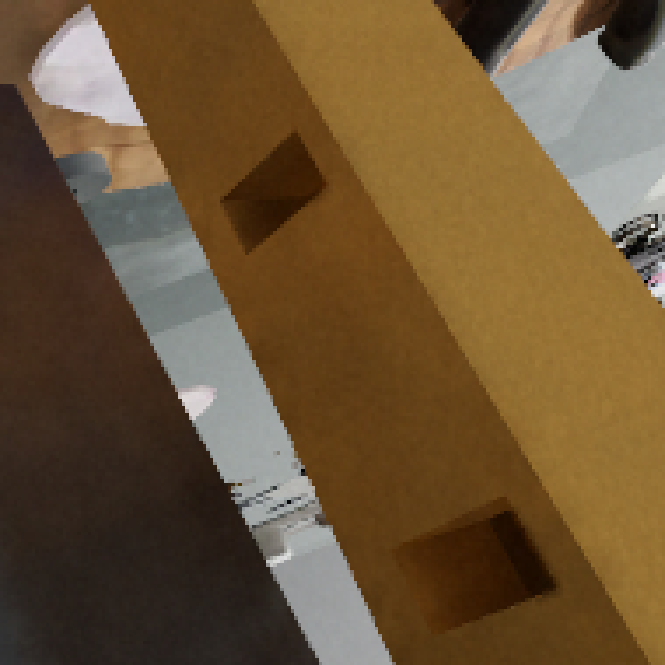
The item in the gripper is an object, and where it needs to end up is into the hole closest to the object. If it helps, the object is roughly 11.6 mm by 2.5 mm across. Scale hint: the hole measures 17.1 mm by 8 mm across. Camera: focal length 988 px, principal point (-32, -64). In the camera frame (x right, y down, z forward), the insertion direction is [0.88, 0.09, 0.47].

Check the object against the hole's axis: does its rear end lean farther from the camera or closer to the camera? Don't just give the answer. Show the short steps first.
If it were straight, the object would be seen about 54° from end-on
It's seen about 45° from end-on
Its rear end leans 54 - 45 = 9° closer to the camera, so its leading end points farther from the camera
Answer: Closer
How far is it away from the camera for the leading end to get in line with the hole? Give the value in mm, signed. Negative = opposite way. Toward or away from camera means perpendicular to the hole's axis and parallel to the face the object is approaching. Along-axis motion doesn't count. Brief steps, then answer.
Leading end at (96, 182), hole at (270, 193)
Gap along the axis ≈ 26.5 mm
Pushed straight in, it lands at (264, 176)
Its miss has a component of 3.5 px farther from the camera
Scale that way ≈ 5.75 px/mm
Offset = 3.5 / 5.75 = 0.6 mm
Answer: -0.6
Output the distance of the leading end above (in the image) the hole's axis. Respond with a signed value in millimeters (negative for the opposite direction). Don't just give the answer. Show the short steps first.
Leading end at (96, 182), hole at (270, 193)
Gap along the axis ≈ 26.5 mm
Pushed straight in, it lands at (264, 176)
Its miss has a component of 17.7 px up in the image
Scale that way ≈ 8.11 px/mm
Offset = 17.7 / 8.11 = 2.2 mm
Answer: 2.2
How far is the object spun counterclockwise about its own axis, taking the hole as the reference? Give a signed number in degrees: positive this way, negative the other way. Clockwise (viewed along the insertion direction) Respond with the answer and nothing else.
-6
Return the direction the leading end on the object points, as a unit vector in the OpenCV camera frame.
[0.79, 0.10, 0.60]
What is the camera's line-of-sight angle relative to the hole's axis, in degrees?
45
